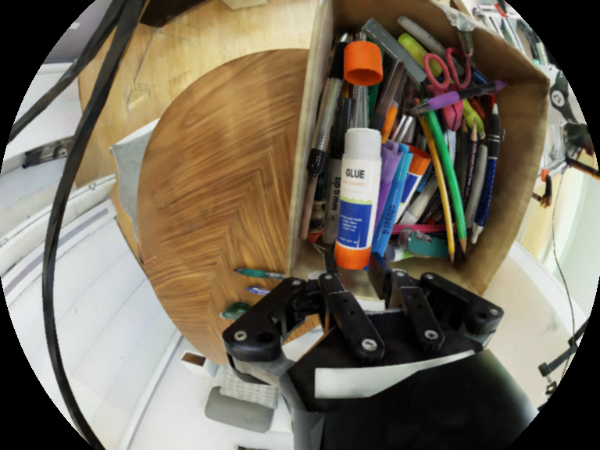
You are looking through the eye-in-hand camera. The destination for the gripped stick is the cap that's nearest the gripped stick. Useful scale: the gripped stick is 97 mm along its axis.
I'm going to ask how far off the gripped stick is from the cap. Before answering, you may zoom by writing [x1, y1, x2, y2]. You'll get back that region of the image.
[290, 30, 520, 260]
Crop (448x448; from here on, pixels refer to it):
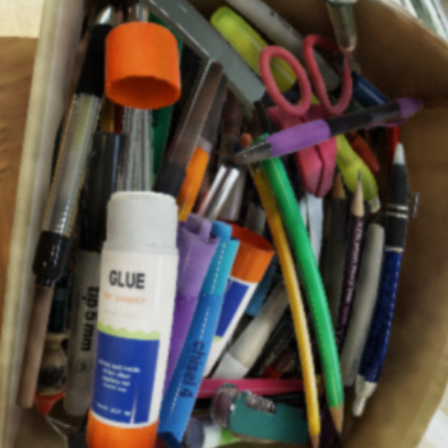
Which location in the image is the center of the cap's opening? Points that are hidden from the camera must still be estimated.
(142, 93)
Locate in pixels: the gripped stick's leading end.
(143, 195)
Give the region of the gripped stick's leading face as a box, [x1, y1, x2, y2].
[110, 190, 175, 199]
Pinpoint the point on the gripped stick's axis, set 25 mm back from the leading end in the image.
(140, 266)
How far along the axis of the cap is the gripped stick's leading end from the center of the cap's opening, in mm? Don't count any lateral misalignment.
40.8 mm
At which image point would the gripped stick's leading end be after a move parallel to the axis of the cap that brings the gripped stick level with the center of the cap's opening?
(142, 93)
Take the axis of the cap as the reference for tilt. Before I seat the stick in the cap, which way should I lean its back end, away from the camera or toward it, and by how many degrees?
Toward the camera, by 8.3 degrees.
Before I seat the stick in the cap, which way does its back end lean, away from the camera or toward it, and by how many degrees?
Away from the camera, by 8.3 degrees.
